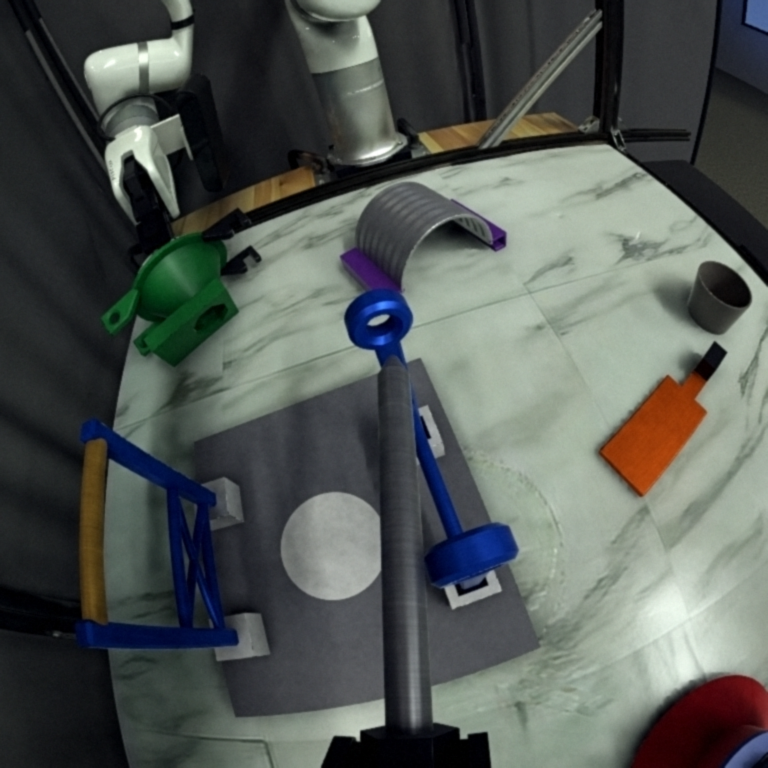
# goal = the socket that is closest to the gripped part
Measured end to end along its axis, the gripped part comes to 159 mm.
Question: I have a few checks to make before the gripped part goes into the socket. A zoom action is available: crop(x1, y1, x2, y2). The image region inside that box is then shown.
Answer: crop(320, 280, 480, 440)
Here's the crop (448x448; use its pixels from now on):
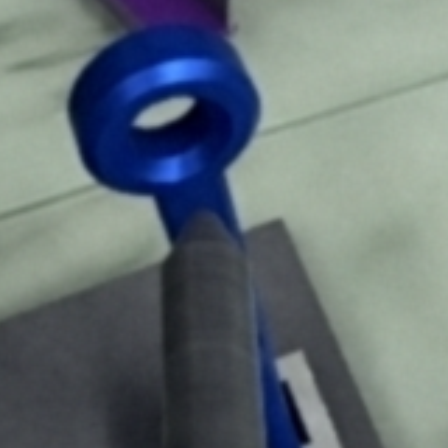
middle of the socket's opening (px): [175, 140]
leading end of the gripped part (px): [203, 219]
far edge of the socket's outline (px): [188, 174]
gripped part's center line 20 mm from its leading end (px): [209, 334]
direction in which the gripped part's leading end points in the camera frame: [-0.02, -0.77, 0.64]
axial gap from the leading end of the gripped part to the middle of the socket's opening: 15 mm
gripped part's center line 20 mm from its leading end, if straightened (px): [249, 336]
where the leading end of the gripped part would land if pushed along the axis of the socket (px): [171, 140]
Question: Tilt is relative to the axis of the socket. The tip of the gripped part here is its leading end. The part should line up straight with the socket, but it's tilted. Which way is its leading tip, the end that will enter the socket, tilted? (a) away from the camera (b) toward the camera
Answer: a
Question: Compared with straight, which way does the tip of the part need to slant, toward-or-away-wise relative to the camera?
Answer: Toward the camera
